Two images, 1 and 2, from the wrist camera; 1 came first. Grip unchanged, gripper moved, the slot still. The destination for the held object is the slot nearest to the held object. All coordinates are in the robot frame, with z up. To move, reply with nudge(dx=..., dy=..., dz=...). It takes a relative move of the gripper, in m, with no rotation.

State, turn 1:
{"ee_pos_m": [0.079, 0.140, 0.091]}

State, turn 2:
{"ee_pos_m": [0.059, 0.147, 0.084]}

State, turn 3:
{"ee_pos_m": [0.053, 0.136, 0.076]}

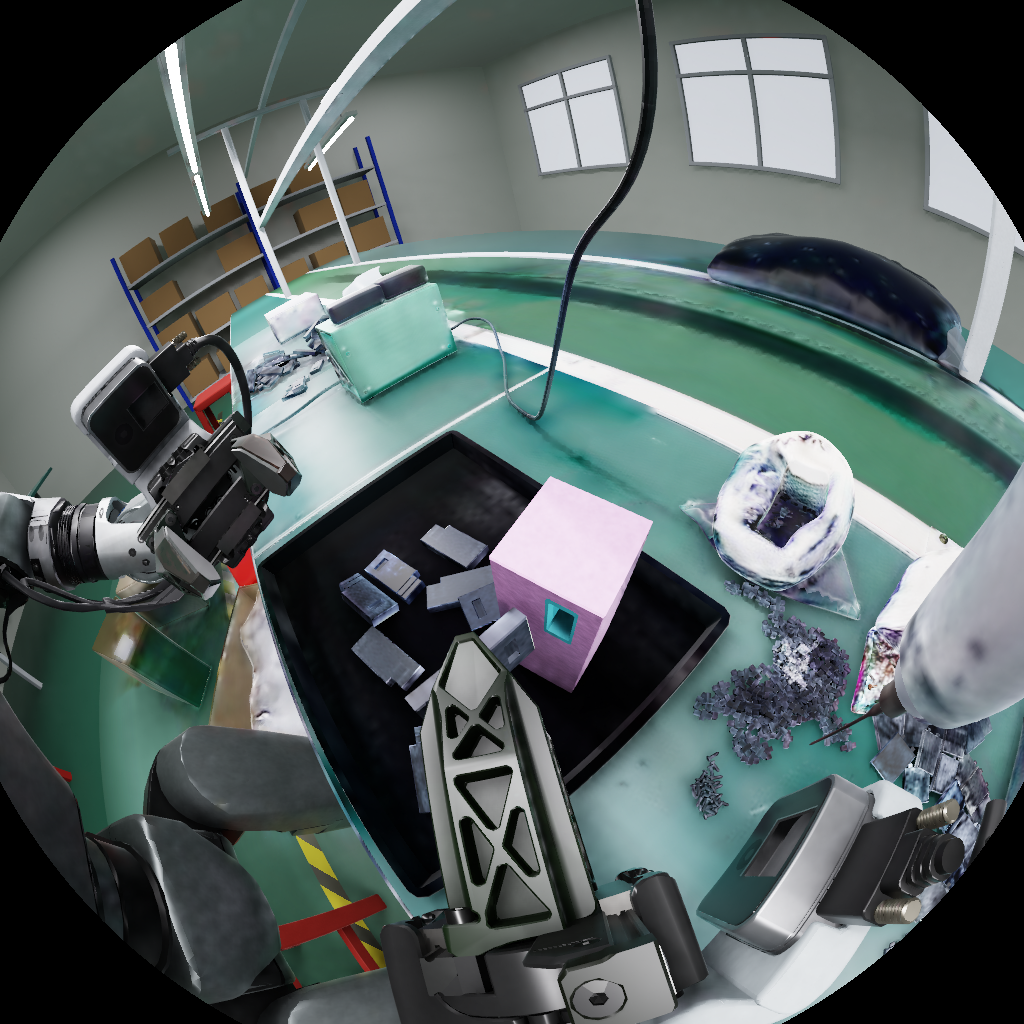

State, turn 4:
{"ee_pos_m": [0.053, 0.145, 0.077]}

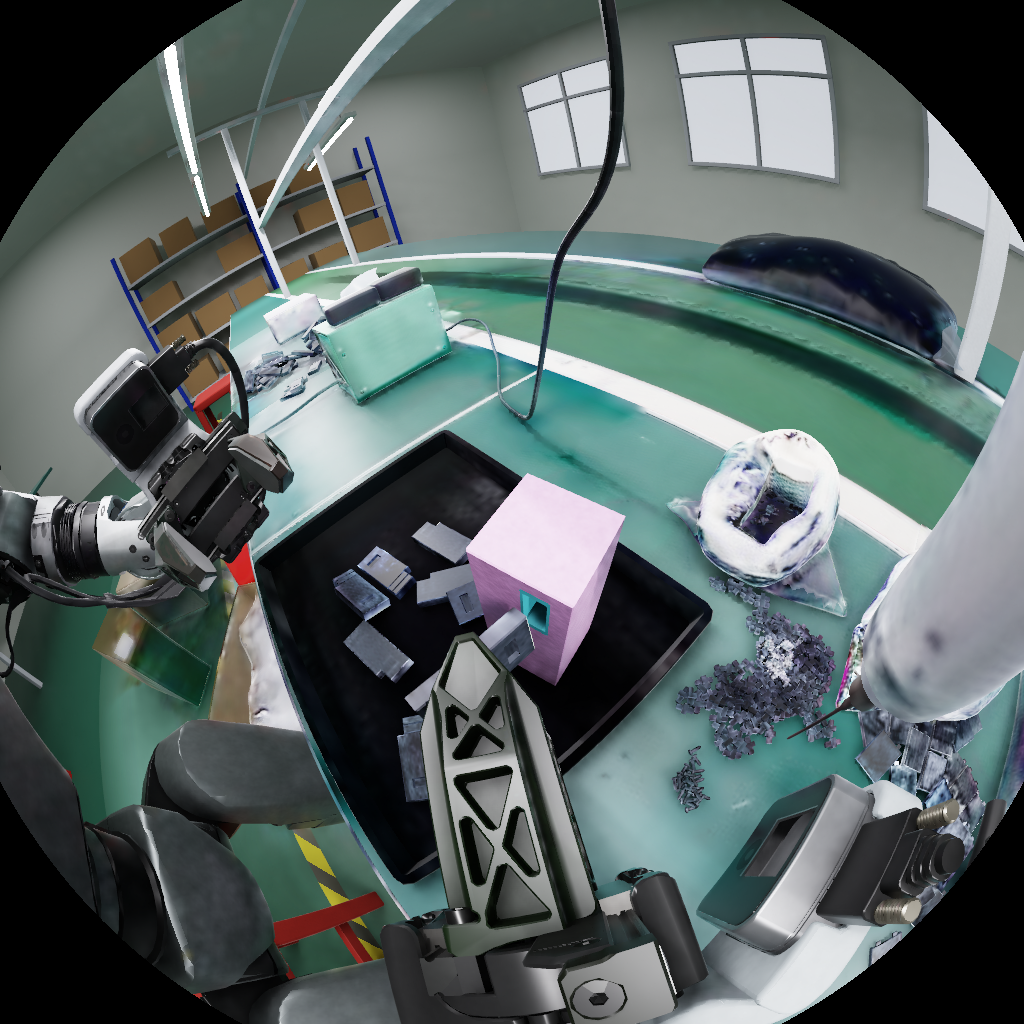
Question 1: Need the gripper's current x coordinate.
0.053
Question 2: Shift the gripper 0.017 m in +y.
nudge(dx=0.000, dy=0.017, dz=0.000)
